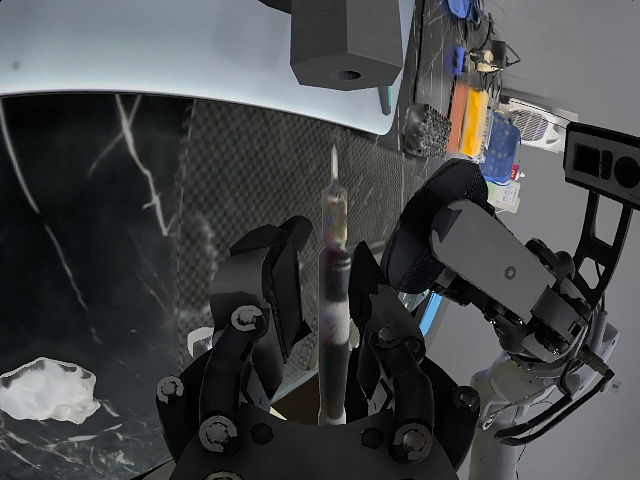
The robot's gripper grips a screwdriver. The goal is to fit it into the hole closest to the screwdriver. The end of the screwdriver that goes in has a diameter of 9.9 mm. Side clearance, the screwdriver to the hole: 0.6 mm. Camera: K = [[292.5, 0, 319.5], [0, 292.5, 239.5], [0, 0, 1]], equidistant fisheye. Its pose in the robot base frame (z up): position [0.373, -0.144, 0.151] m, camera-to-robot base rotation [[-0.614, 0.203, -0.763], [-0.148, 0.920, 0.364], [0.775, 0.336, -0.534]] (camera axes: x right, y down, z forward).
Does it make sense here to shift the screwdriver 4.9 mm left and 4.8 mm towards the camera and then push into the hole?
No. That move goes the wrong way. Shift the screwdriver 4.9 mm right and 4.8 mm towards the camera. Then guide it straight in.
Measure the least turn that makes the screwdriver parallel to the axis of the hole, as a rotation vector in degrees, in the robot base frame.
[-1, 0, 1]
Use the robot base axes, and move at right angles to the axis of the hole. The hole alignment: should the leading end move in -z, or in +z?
+z
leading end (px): (334, 143)
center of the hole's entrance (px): (346, 75)
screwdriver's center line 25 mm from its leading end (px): (334, 206)
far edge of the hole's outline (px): (346, 80)
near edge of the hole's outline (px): (346, 70)
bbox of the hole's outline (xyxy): [332, 70, 361, 80]
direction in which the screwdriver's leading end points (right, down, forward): [-0.01, -0.98, -0.19]
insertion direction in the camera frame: [0.00, -0.98, -0.22]
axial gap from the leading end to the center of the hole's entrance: 26.9 mm
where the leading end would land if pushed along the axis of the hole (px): (334, 79)
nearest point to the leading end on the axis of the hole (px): (347, 142)
